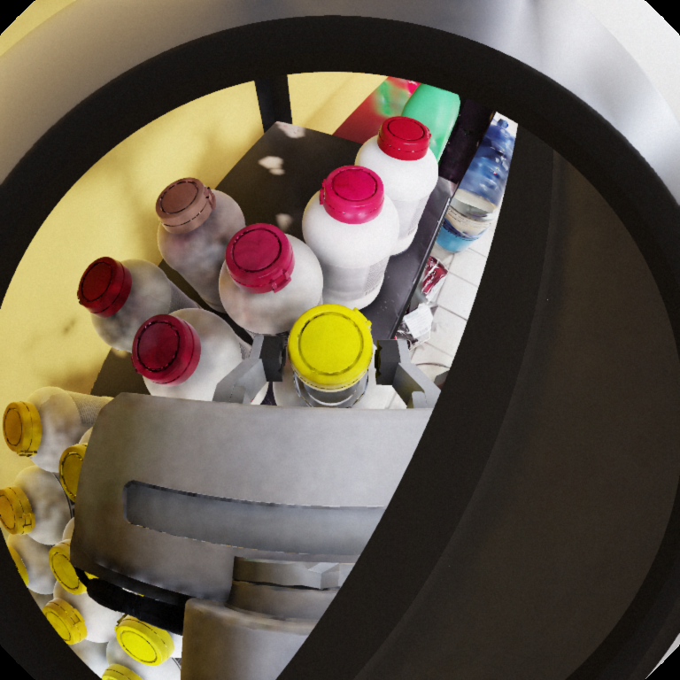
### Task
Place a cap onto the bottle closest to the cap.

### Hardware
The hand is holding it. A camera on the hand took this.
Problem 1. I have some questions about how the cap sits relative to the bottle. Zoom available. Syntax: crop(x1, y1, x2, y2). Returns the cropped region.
crop(240, 270, 400, 430)
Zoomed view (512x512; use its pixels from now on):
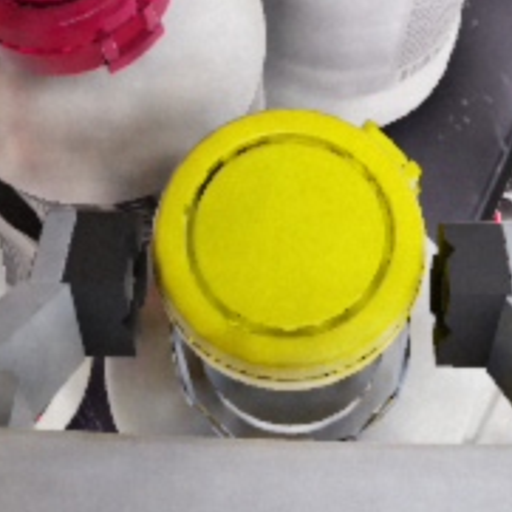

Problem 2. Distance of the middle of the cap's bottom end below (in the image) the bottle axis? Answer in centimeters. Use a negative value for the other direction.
-1.3

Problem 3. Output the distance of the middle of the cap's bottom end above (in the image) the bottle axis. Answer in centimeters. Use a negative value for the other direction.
1.3

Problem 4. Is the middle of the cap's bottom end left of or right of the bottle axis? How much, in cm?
0.0 cm

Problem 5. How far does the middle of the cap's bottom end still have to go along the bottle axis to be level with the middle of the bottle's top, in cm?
Unclear from nearly end-on: roughly 0 to 1.7 cm. A side view would settle it.
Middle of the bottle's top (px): (291, 332)
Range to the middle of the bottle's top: 16.6 cm
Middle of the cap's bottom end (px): (293, 252)
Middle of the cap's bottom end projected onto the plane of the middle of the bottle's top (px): (293, 255)

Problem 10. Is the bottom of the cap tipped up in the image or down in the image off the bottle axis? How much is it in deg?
0°
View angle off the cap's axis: 12°
